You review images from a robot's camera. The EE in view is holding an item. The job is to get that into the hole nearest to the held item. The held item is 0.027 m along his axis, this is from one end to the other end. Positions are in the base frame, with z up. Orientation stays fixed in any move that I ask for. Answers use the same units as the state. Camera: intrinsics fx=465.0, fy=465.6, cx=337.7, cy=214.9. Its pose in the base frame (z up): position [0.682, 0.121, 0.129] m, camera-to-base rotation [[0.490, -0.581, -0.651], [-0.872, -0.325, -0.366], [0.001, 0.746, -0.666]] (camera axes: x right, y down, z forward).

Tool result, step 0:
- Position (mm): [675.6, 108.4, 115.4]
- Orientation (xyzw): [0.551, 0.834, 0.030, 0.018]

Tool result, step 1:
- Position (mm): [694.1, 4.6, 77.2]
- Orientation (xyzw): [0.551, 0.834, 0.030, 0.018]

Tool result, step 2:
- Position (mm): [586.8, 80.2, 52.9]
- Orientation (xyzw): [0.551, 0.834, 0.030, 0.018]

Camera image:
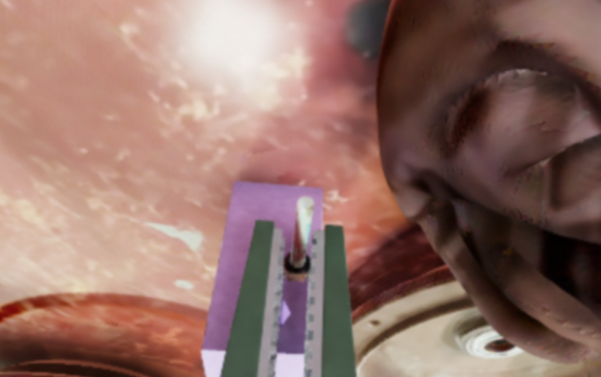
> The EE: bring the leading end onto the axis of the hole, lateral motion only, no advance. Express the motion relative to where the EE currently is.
[-2.1, 5.1, 2.5]
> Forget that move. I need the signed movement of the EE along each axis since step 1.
[-107.3, 75.6, -24.3]
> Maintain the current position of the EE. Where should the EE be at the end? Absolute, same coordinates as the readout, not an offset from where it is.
[586.8, 80.2, 52.9]
